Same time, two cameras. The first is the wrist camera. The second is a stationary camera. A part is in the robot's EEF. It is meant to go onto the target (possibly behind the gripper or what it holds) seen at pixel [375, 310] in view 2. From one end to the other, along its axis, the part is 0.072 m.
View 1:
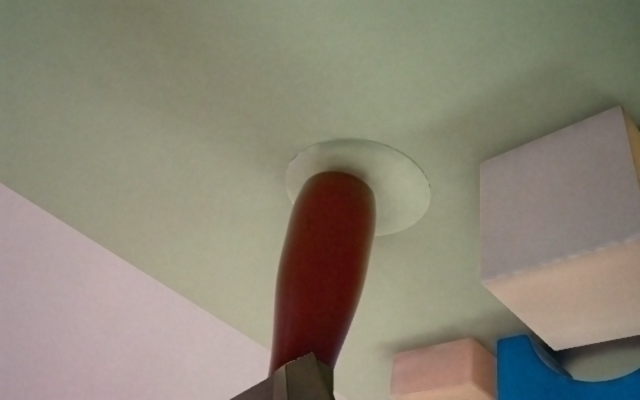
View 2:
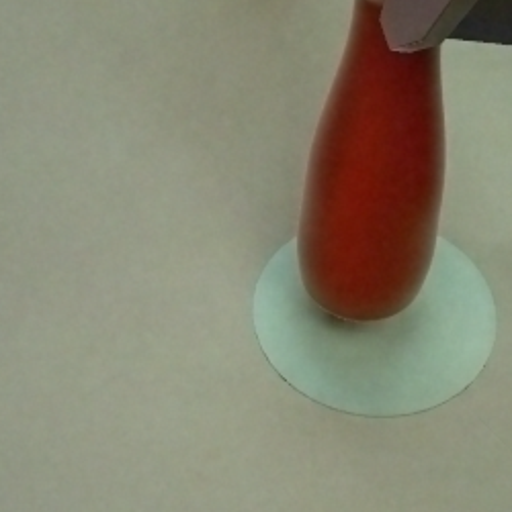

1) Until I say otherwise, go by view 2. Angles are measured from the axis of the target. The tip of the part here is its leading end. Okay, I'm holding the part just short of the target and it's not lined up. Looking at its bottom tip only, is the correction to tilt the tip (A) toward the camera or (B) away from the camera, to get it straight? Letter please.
B

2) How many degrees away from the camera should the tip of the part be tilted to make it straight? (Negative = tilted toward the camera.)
2°

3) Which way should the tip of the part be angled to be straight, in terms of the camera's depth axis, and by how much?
Away from the camera, 2°

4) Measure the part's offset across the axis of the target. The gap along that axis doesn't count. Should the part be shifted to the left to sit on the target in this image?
No

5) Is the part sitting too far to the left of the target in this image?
Yes

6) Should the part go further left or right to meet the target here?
right

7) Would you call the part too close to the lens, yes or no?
No

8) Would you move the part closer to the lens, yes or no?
Yes
